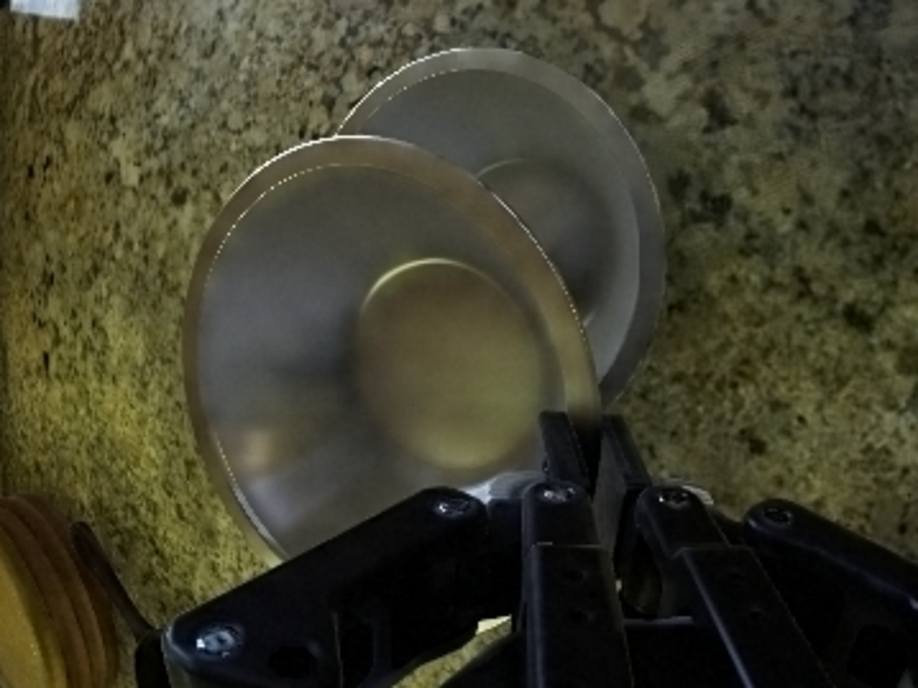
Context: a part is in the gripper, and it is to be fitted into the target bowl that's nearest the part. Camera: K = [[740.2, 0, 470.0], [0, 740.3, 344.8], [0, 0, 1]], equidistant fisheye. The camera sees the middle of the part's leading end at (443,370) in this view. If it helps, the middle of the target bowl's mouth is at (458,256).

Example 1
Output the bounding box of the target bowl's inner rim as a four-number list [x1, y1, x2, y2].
[318, 68, 640, 441]

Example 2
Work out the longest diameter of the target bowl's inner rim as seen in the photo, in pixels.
374

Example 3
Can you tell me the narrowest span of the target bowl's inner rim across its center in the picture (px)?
321

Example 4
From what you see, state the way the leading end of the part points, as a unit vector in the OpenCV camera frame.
[0.50, -0.17, 0.85]

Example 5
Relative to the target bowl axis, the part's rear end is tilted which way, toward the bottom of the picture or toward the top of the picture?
down

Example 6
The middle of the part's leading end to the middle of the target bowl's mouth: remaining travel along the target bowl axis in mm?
16.8 mm

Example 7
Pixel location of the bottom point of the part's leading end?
(468,482)

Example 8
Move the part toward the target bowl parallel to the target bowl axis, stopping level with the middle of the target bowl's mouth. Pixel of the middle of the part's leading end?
(471,361)

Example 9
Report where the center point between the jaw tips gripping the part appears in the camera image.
(576,449)

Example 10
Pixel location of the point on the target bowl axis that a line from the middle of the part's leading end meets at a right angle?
(430,258)

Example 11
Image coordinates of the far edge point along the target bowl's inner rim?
(321,291)

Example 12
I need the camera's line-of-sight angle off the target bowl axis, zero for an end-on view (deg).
32

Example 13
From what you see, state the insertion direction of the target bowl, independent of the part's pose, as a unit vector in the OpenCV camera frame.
[0.51, -0.15, 0.85]

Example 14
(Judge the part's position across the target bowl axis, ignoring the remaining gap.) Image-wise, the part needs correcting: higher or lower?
Higher

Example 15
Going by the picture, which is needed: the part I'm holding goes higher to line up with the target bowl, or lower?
higher

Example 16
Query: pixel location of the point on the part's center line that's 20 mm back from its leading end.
(407,383)

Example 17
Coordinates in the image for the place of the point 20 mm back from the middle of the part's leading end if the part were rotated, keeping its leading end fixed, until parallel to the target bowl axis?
(407,381)
